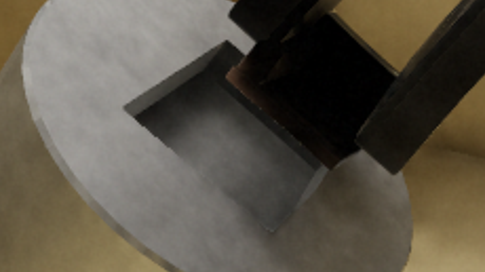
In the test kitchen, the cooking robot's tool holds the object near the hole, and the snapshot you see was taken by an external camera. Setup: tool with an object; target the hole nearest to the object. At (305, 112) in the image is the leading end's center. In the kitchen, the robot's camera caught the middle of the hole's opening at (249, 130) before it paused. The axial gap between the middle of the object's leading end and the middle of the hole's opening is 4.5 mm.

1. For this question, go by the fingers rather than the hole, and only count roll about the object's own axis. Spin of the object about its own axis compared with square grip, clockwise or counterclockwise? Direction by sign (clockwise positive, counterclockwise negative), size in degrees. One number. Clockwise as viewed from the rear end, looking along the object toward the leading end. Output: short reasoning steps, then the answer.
Across its leading end, its midline runs from (255, 67) to (354, 157)
Square in the fingers, that would run from (253, 68) to (356, 155)
So it's rolled about 5° clockwise
=> 5
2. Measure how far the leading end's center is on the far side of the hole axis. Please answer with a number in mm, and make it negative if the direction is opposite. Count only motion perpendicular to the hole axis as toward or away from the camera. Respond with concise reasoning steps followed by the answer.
Leading end at (305, 112), hole at (249, 130)
Gap along the axis ≈ 4.5 mm
Pushed straight in, it lands at (286, 133)
Its miss has a component of 21.1 px farther from the camera
Scale that way ≈ 4.33 px/mm
Offset = 21.1 / 4.33 = 4.9 mm
=> 4.9
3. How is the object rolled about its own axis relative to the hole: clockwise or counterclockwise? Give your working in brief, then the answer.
Across its leading end, its midline runs from (255, 67) to (354, 157)
Matched to the hole, that would run from (253, 68) to (356, 155)
So it's rolled about 5° clockwise
=> Clockwise
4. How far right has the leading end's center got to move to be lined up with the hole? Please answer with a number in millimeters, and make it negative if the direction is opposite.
-3.8
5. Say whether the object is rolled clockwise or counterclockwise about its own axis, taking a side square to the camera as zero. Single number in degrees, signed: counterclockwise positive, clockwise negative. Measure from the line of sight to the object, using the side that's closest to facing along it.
-7
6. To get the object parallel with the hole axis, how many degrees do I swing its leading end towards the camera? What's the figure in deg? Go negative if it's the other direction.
-12
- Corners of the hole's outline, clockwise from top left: (121, 107), (227, 38), (348, 147), (275, 239)
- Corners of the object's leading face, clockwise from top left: (223, 77), (282, 58), (372, 140), (332, 176)
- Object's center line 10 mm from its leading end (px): (353, 56)
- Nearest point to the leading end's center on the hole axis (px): (268, 107)
